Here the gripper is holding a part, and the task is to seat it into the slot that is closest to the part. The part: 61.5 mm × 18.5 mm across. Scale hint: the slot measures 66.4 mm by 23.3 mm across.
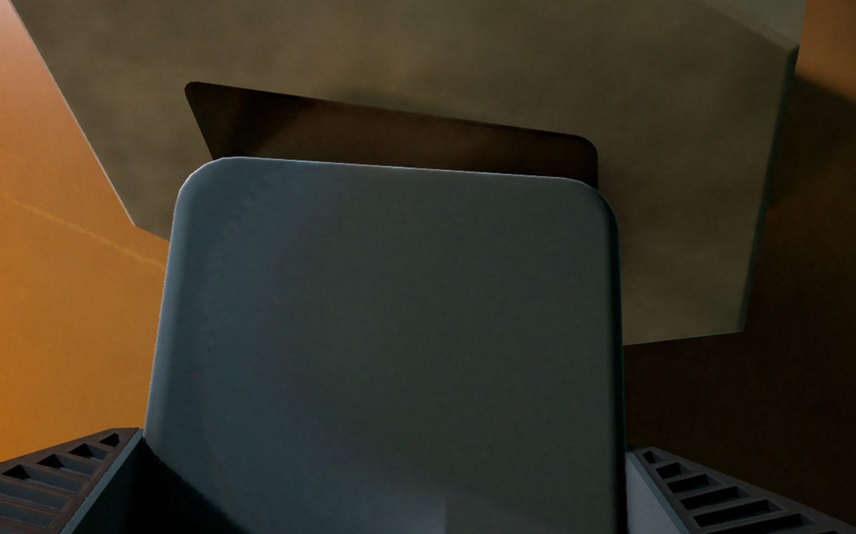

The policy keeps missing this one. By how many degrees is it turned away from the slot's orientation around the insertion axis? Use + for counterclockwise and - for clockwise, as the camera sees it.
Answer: -13.0°
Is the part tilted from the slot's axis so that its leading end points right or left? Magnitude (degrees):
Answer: 16.5° left
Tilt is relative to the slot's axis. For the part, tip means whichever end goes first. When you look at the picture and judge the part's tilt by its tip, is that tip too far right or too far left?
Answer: The tip is too far left.
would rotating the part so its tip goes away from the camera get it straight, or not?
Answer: yes
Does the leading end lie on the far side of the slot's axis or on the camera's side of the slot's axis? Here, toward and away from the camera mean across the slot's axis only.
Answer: camera's side
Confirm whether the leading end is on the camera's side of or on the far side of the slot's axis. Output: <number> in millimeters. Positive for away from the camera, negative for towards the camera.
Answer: -8.5
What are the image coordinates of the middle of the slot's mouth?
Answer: (390, 157)
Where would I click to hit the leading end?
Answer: (402, 187)
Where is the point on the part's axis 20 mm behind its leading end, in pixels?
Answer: (395, 317)
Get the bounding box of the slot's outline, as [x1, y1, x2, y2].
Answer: [178, 78, 597, 234]
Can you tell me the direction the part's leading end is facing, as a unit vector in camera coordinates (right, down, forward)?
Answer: [0.02, -0.92, 0.39]
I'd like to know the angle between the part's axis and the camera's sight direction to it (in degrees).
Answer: 65.6
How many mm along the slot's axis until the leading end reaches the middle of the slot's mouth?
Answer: 10.5 mm
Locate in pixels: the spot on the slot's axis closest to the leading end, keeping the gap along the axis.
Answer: (369, 209)
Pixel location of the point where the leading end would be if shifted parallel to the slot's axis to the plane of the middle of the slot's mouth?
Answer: (422, 134)
